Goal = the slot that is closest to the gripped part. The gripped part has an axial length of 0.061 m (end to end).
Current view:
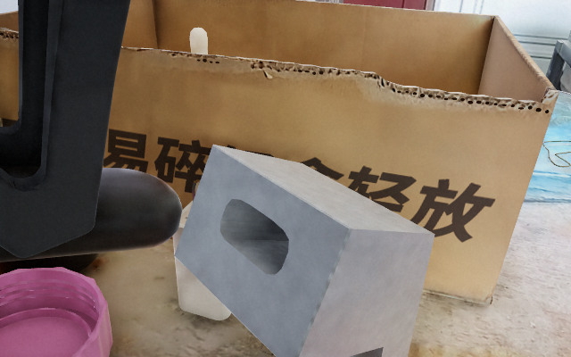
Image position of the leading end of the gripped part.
(172, 204)
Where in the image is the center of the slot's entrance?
(252, 234)
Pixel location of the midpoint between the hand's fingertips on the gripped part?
(45, 211)
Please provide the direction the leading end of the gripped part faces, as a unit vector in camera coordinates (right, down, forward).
[0.78, 0.00, 0.63]
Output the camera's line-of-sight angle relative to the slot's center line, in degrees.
46
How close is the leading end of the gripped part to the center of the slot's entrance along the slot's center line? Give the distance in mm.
29.6 mm
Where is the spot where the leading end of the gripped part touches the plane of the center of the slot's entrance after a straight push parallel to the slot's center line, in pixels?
(254, 211)
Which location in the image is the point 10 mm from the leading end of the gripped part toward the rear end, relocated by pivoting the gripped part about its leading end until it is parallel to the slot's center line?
(137, 201)
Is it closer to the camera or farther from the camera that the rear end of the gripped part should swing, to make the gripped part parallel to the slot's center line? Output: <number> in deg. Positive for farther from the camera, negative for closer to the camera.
-8
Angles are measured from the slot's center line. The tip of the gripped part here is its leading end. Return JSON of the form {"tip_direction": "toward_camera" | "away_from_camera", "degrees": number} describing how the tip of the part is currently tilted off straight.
{"tip_direction": "toward_camera", "degrees": 8}
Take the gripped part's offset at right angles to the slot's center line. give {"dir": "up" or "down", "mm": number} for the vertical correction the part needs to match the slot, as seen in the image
{"dir": "down", "mm": 7.0}
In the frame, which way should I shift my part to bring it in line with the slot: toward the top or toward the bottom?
bottom
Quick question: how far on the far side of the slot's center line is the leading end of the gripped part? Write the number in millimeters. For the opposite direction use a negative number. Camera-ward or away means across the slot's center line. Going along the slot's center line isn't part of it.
-0.3
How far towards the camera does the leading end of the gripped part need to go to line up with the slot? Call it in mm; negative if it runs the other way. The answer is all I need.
-0.3
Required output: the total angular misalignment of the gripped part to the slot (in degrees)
10
